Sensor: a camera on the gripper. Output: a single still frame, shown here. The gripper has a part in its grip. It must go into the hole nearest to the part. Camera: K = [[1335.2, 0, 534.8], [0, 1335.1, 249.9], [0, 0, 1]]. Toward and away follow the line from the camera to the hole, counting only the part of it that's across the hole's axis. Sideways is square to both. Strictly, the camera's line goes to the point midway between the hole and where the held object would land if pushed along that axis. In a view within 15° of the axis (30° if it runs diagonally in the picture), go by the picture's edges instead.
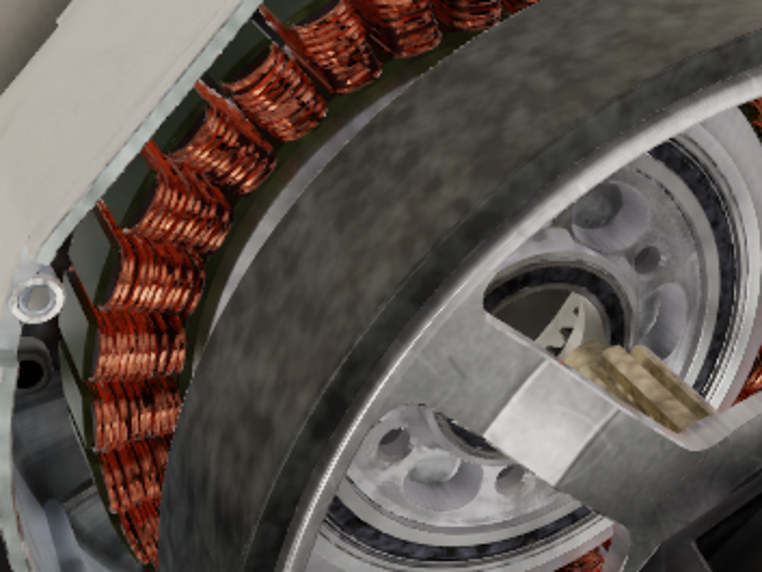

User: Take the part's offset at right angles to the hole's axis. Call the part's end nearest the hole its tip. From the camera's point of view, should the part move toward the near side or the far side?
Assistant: Toward the near side.

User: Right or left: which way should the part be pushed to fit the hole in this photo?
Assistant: It should be pushed to the left.

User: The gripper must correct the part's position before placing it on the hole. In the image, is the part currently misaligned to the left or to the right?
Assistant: To the right

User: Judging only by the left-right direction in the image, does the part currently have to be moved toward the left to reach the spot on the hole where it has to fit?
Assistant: Yes
